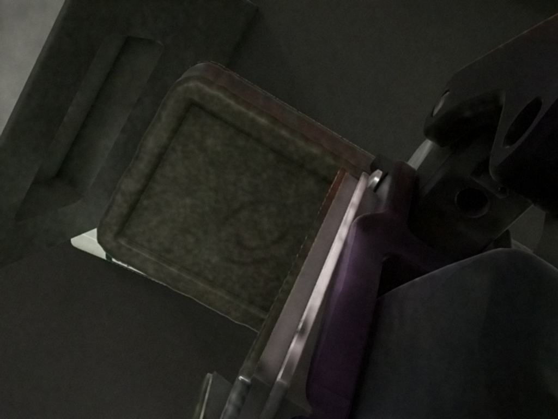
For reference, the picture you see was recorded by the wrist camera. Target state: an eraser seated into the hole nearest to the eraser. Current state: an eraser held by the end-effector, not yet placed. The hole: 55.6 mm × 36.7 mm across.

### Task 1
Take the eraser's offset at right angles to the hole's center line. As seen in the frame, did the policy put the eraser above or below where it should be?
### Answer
Above
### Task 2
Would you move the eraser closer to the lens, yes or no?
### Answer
No
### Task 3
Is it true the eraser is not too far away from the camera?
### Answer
Yes
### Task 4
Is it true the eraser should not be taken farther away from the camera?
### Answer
No
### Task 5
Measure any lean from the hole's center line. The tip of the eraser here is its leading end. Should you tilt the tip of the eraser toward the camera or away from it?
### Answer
away
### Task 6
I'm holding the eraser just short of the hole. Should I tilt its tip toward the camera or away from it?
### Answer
Away from the camera.
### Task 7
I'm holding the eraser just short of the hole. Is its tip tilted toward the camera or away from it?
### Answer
Toward the camera.
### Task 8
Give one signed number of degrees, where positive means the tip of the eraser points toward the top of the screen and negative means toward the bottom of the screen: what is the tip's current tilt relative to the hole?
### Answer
-5
